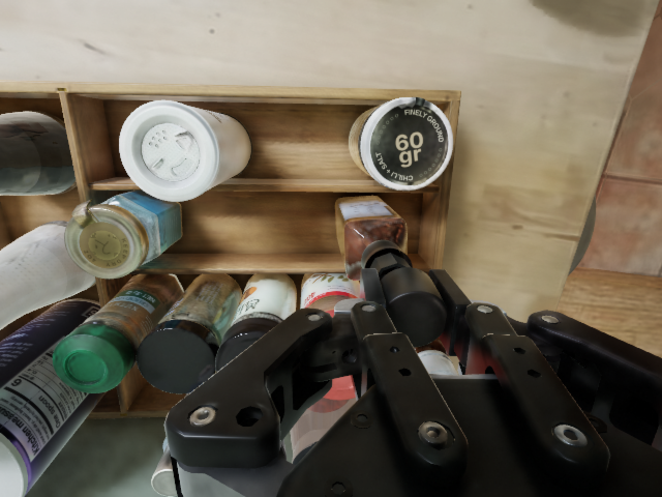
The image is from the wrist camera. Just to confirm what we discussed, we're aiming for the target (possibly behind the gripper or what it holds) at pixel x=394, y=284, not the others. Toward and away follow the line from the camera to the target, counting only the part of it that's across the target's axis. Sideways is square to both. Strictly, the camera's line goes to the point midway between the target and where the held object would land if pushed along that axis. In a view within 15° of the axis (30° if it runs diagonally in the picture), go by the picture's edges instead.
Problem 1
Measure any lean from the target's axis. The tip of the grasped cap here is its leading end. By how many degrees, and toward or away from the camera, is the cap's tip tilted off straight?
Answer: 5 degrees, toward the camera.
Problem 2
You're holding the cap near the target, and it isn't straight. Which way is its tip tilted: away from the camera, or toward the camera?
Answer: toward
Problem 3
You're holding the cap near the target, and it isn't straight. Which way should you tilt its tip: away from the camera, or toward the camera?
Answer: away
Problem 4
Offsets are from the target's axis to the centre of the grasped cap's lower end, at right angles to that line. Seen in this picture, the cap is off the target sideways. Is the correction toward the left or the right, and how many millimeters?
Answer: Toward the left, 1.9 mm
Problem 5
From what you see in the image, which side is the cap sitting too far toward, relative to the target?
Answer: The right
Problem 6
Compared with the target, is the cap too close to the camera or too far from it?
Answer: Too close
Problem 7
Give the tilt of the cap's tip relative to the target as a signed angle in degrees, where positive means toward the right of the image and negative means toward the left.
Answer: +7°
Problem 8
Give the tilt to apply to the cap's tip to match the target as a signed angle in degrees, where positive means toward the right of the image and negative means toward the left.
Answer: -7°
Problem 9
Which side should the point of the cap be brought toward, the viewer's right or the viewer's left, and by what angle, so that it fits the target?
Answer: The viewer's left, 7°
